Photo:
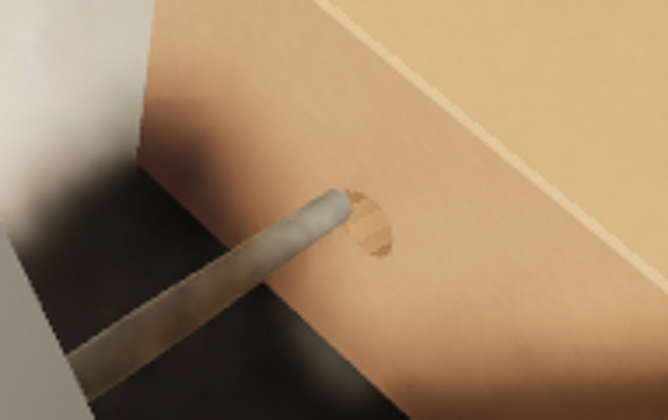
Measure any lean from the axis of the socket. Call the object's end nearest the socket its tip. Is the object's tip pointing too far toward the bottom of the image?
No
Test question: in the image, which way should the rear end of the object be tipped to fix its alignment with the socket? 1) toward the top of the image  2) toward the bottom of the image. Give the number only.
1
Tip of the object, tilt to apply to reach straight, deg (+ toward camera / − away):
5°
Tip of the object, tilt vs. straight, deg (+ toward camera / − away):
-5°
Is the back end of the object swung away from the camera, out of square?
No
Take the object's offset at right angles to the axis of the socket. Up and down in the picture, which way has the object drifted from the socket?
Up
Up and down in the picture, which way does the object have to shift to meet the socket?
Down
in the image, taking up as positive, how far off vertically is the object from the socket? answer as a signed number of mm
+3 mm
